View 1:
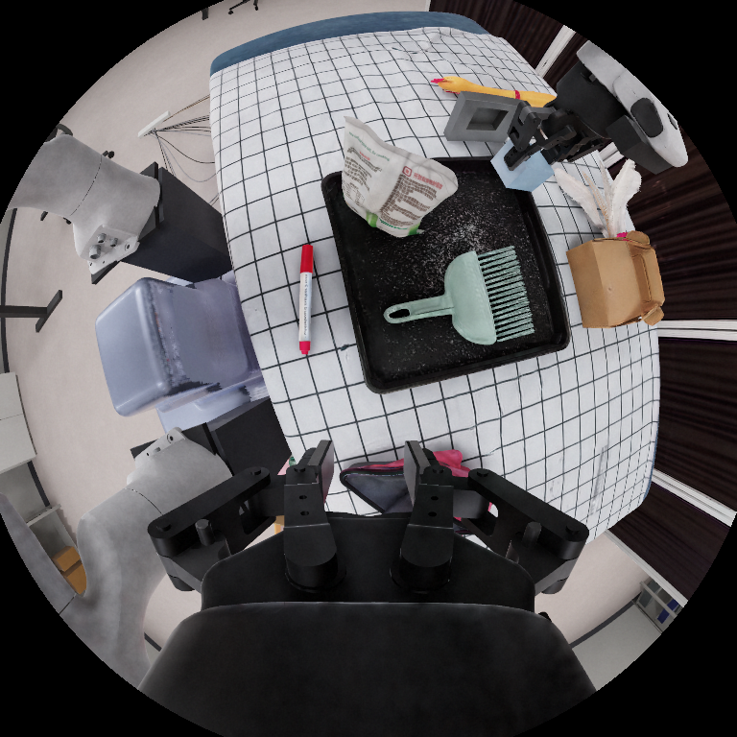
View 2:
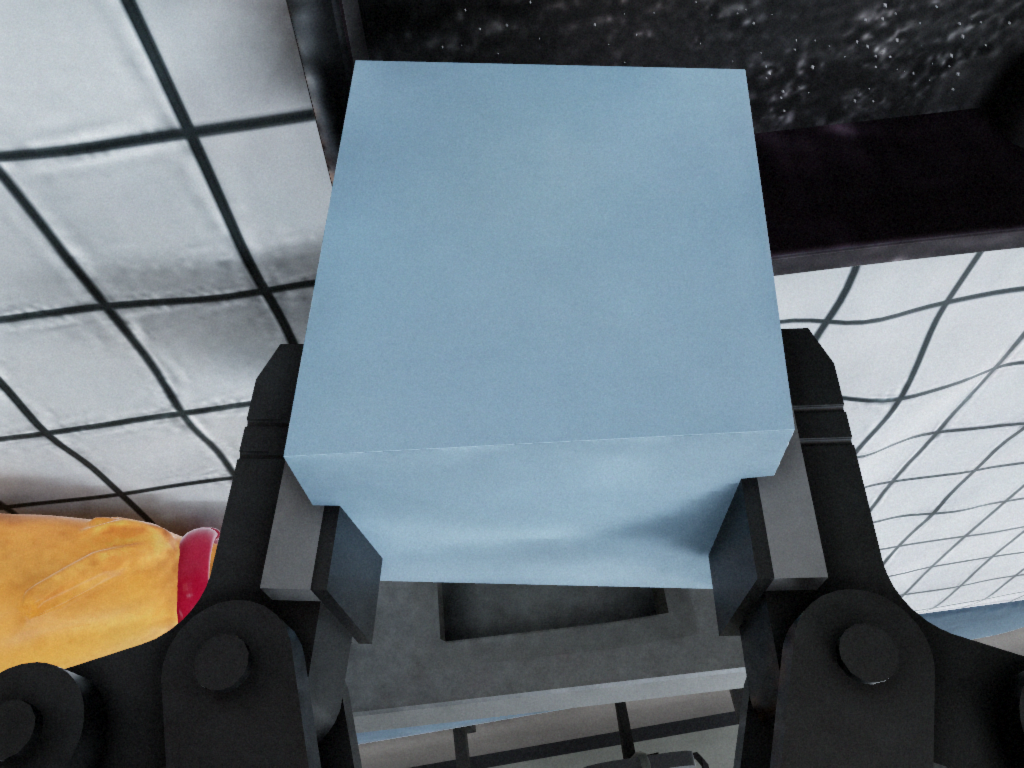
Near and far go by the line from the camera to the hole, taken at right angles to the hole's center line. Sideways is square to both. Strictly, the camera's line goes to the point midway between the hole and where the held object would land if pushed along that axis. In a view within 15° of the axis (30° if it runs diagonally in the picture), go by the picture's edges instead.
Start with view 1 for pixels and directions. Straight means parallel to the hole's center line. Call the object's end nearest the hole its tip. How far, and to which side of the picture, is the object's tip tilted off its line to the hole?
3° to the left

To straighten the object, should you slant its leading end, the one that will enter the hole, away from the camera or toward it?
toward

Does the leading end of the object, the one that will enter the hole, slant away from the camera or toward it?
away

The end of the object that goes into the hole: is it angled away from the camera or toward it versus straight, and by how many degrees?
Away from the camera, 2°

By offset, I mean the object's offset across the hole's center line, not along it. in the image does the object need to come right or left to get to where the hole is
left

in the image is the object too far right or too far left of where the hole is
too far right

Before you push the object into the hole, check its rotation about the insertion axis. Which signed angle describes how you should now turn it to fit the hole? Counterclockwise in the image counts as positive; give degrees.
+8°

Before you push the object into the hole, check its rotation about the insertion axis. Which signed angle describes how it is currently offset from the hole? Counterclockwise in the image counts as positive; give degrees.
-8°

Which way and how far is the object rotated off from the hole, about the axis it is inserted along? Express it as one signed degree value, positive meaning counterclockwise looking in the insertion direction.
-8°

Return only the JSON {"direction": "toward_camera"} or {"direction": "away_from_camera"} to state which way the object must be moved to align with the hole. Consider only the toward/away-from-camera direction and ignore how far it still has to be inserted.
{"direction": "away_from_camera"}
